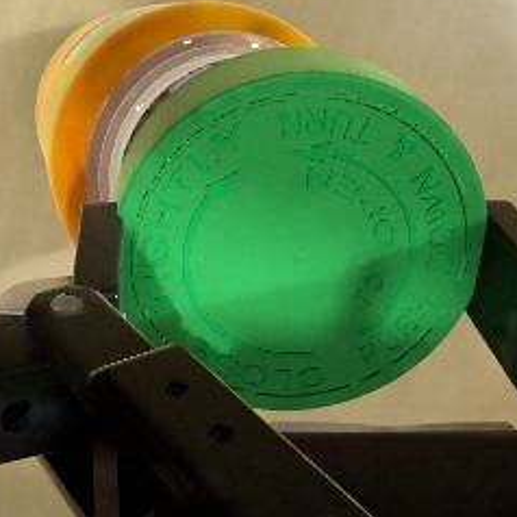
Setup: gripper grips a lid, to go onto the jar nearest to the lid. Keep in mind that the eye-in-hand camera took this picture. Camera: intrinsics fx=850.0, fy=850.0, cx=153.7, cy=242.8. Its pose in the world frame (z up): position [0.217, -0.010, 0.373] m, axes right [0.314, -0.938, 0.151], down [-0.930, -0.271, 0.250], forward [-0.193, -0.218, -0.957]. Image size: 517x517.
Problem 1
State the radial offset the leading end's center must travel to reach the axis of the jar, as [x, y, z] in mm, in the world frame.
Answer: [0.1, 0.0, 0.0]
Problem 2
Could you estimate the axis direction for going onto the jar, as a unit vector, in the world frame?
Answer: [0.00, 0.00, -1.00]
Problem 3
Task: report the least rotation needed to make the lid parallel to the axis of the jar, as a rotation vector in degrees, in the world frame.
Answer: [4, 12, 0]
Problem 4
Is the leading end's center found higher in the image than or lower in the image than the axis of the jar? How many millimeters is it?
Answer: 0 mm
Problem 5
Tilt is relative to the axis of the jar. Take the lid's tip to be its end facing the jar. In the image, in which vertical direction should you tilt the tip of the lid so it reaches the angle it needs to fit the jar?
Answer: Down
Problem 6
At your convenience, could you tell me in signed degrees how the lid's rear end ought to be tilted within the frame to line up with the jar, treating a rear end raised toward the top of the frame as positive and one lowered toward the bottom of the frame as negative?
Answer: +10°
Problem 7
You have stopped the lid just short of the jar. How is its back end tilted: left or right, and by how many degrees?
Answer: Left, 7°
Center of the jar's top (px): [246, 189]
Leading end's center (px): [284, 218]
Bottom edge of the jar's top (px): [243, 313]
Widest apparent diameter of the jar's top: 262 px
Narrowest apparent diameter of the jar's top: 245 px
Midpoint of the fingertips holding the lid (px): [285, 233]
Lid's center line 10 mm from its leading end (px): [292, 238]
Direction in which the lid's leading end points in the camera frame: [-0.02, -0.42, 0.91]
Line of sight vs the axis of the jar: 18 degrees
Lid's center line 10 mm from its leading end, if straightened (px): [299, 229]
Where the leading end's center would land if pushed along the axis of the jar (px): [246, 190]
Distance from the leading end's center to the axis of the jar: 0 mm
